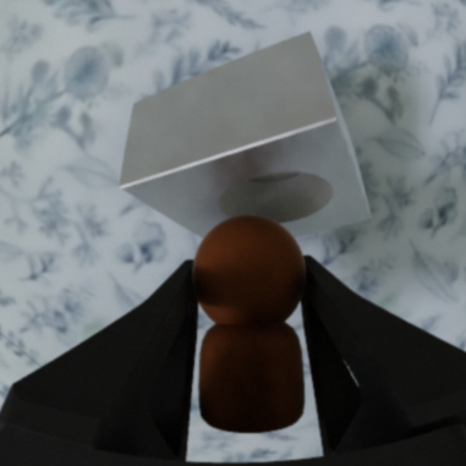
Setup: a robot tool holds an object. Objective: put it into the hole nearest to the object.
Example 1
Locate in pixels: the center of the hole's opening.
(276, 201)

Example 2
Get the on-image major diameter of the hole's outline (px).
115

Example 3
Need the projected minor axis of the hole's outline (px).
51

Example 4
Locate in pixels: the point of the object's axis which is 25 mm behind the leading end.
(249, 291)

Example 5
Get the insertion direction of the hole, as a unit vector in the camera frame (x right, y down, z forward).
[-0.04, -0.82, 0.57]

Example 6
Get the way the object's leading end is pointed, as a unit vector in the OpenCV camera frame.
[-0.02, -0.89, 0.46]

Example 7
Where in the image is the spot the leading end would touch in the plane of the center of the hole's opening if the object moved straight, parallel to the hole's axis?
(247, 212)

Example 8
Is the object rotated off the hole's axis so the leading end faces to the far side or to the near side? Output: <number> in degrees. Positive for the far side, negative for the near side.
-7.7

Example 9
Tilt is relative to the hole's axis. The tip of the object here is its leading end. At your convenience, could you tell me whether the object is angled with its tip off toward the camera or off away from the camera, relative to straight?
Toward

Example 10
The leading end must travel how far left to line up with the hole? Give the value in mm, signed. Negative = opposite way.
-10

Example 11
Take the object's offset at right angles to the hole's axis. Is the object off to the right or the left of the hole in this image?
The left

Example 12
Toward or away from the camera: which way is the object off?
Away from the camera

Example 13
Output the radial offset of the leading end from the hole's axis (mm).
12
